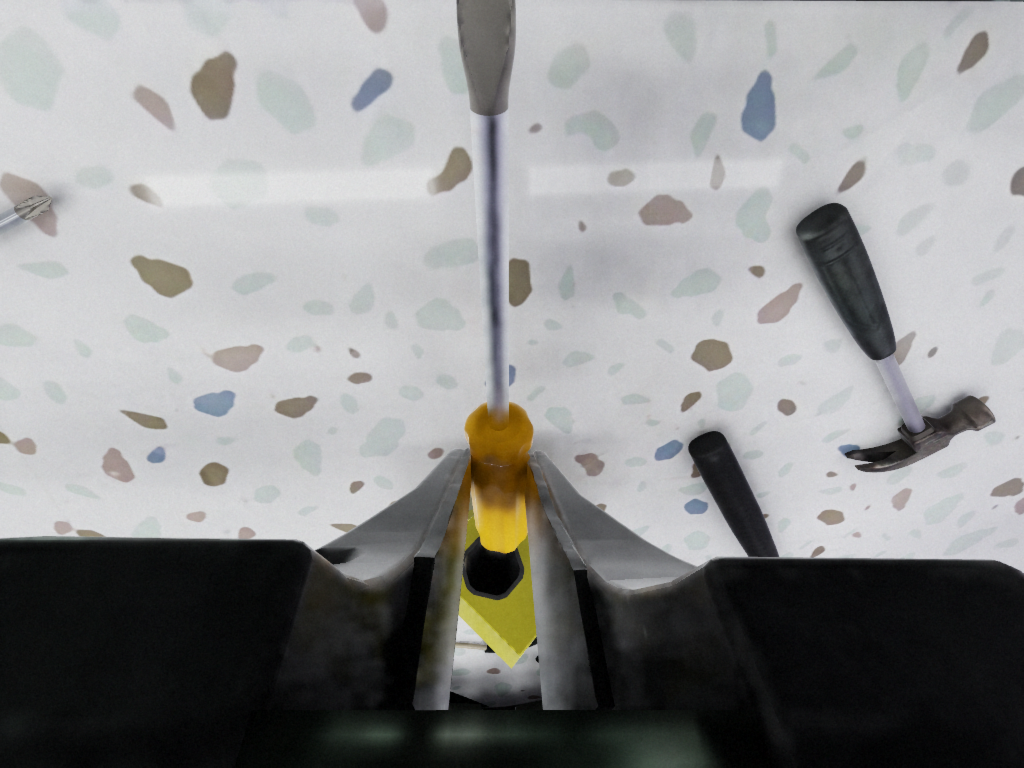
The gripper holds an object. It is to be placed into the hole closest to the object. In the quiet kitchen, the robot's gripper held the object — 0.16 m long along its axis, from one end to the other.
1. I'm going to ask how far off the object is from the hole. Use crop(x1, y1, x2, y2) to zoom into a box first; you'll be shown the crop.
crop(340, 400, 560, 620)
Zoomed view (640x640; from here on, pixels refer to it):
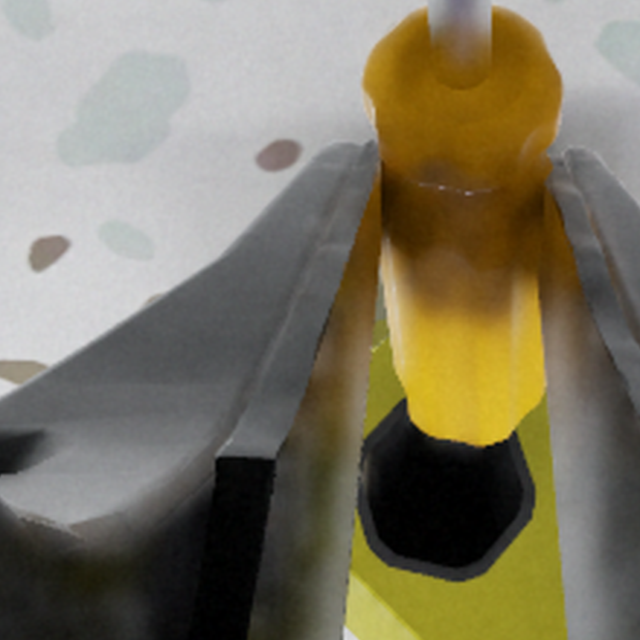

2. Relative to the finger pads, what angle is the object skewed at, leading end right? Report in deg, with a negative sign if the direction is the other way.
+1

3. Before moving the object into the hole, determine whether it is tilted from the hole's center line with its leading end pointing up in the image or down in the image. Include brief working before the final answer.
Leading end at [471, 379]
50 mm back along its center line: [465, 170]
If it were straight, that would be at [501, 204]
The difference has a component of 33.6 px up in the image
At about 9.96 px/mm, that's 33.6 / 9.96 = 3.4 mm
Its tail end leans asin(3.4 / 50) = 4° that way, so its leading end points down in the image
Answer: down

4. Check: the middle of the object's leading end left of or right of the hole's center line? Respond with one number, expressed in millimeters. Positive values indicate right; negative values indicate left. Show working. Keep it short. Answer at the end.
Leading end at [471, 379], hole at [442, 483]
Gap along the axis ≈ 33.9 mm
Pushed straight in, it lands at [457, 457]
Its miss has a component of 14.4 px right
Scale that way ≈ 7.3 px/mm
Offset = 14.4 / 7.3 = 2.0 mm
Answer: +2.0

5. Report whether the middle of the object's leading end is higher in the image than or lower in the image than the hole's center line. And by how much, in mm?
higher, 3.6 mm

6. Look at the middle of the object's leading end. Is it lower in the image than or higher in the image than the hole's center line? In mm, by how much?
higher, 3.6 mm

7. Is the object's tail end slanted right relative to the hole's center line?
no

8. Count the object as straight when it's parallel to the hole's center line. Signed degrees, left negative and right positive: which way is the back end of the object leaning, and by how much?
-4°

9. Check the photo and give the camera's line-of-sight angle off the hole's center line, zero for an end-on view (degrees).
14°

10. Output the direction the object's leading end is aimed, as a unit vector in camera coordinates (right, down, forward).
[-0.01, 0.61, 0.79]

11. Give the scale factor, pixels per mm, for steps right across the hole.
7.3
